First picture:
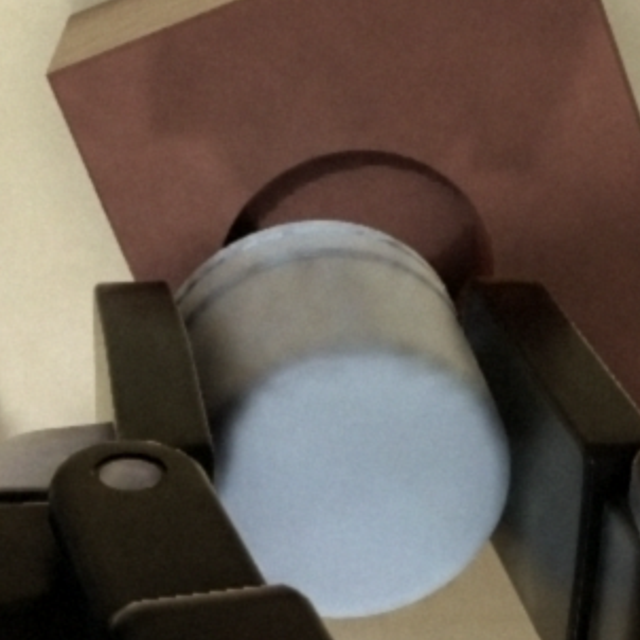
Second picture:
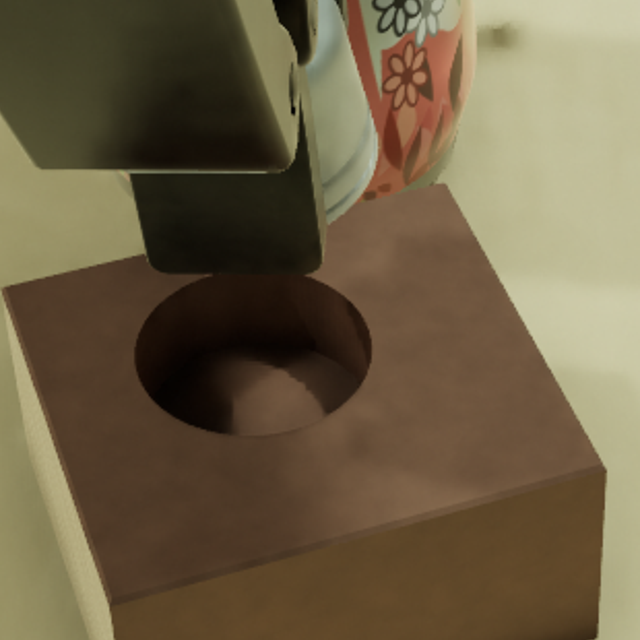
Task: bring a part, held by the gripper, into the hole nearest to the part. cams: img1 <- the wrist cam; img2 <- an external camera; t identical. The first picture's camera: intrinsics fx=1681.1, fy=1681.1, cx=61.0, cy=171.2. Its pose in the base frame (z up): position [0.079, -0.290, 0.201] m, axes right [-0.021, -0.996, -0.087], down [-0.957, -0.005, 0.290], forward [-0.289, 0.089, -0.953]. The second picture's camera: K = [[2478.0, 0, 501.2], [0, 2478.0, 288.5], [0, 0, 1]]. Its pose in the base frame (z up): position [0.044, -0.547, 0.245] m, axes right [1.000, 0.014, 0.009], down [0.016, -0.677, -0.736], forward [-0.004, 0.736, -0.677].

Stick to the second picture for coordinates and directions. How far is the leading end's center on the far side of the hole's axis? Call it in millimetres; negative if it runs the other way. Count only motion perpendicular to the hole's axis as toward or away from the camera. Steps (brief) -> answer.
The second picture: leading end at (260, 159), hole at (253, 349)
The first picture: leading end at (303, 356), hole at (354, 280)
Let g be the gap along the axis, d the offset away from the second picture's camera, and s the offset to the right in the second picture
s ≈ 2.8 mm
In the second picture it looks 24.4 mm out along the axis: 0.72 g + 0.69 d = 24.4
In the first picture it looks -6.7 mm across the axis (right is positive): -1.0 d + 0.1 s = -6.7
Solving: g = 27.2 mm, d = 7.0 mm
Answer: 7.0
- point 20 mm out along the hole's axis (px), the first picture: (369, 346)
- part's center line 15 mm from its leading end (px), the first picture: (330, 433)
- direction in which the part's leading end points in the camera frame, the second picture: [0.10, 0.65, 0.75]
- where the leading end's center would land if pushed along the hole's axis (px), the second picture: (271, 312)
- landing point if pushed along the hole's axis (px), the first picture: (292, 265)
